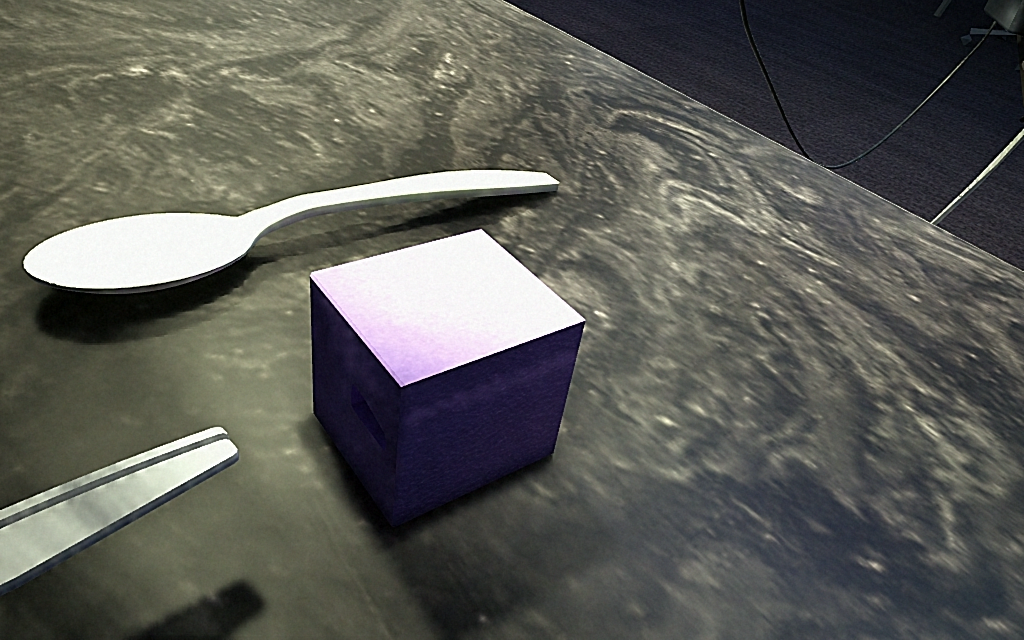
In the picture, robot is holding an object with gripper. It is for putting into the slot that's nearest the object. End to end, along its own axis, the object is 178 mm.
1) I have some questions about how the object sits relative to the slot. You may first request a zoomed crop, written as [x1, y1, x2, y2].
[0, 90, 550, 640]
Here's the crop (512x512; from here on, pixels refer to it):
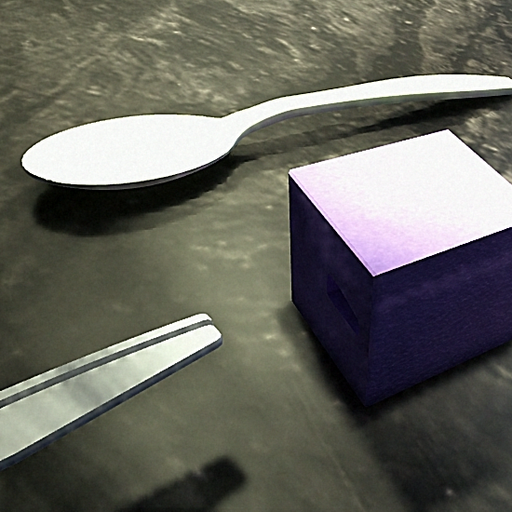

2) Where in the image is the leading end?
(214, 328)

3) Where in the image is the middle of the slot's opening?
(342, 304)

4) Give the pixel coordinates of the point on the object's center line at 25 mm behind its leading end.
(67, 396)

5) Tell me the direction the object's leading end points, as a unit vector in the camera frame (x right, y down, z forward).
[0.71, -0.34, 0.62]

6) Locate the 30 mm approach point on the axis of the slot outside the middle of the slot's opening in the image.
(187, 362)

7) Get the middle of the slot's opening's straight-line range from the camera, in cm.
14.6 cm

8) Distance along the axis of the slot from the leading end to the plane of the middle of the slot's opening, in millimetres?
24 mm

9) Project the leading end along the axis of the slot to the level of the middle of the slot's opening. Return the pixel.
(333, 285)

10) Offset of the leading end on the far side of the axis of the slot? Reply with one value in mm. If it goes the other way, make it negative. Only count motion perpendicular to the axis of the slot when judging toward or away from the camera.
2

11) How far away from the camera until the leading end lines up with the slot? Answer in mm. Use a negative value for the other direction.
-2

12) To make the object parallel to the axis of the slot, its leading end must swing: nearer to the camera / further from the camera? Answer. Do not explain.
Nearer

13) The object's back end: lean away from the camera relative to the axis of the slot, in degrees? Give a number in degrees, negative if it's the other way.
-5.9

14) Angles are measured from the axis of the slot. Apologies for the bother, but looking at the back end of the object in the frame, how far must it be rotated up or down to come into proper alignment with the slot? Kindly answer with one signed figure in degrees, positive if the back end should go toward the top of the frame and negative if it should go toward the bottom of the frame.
+5.7°

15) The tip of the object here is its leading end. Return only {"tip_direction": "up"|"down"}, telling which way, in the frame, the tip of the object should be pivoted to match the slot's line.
{"tip_direction": "down"}
